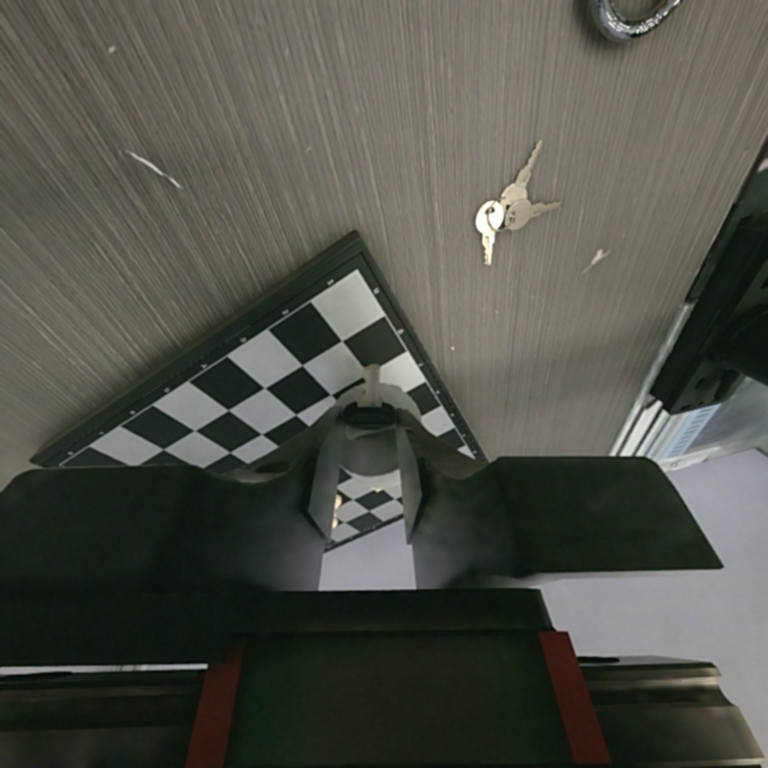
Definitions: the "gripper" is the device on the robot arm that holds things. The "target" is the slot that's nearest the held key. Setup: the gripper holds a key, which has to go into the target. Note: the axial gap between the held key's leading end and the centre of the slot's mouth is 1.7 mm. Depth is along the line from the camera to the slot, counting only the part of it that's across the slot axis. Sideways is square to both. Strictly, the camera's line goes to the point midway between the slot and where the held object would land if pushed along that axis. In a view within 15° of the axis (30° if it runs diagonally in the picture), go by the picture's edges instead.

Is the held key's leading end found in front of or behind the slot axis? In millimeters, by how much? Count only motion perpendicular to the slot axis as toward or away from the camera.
behind, 0.7 mm

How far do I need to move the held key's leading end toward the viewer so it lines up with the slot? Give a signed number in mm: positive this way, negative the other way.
0.7

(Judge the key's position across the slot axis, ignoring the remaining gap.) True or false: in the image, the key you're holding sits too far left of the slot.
True

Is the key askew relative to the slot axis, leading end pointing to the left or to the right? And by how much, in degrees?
left, 7°

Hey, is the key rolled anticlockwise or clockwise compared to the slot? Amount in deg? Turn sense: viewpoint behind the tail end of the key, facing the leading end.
clockwise, 11°

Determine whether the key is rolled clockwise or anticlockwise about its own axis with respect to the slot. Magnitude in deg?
clockwise, 11°
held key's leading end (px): (369, 425)
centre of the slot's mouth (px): (372, 426)
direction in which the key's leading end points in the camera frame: [-0.05, 0.44, 0.89]
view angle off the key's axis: 18°
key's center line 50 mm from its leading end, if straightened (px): (353, 384)
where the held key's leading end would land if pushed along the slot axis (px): (369, 426)
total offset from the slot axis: 1.6 mm
